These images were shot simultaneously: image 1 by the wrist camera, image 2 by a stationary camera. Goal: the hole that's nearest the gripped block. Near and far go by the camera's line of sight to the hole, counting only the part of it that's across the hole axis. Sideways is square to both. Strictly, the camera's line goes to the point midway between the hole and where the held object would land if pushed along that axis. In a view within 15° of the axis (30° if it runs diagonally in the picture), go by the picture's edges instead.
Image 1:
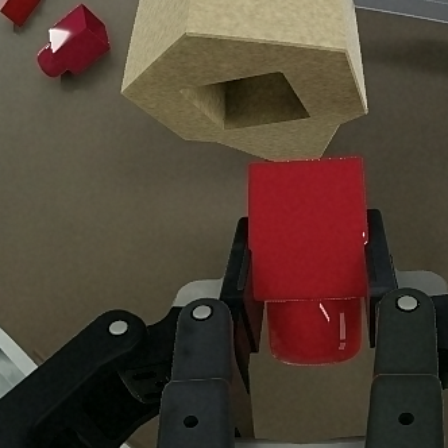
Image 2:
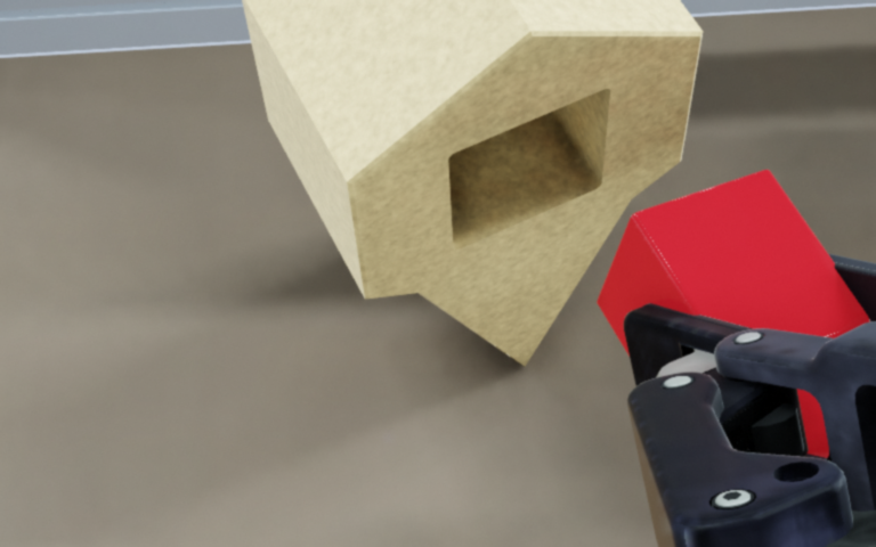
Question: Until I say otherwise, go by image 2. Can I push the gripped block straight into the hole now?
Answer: Not yet. Turn the gripped block 10° counterclockwise, as seen from its back end. Move the gripped block 18 mm left and 8 mm towards the camera. Then push it straight in.
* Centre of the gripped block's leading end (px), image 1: (308, 174)
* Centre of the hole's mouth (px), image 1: (248, 104)
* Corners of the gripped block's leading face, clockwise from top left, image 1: (247, 162), (362, 155), (358, 183), (266, 188)
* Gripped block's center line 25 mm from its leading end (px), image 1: (311, 255)
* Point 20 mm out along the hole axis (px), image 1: (247, 160)
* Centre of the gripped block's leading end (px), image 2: (680, 237)
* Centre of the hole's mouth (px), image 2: (529, 172)
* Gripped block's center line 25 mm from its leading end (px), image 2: (745, 337)
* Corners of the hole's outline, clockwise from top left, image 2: (448, 155), (610, 86), (601, 186), (453, 251)
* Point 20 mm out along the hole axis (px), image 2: (576, 246)
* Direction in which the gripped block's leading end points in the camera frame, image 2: [-0.43, -0.78, 0.45]
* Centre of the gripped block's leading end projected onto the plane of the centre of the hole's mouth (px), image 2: (614, 139)
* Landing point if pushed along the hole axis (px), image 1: (305, 97)
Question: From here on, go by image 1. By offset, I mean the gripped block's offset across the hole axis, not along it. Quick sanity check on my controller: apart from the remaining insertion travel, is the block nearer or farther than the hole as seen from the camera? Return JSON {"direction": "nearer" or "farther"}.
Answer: {"direction": "nearer"}
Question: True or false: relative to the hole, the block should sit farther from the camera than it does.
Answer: True
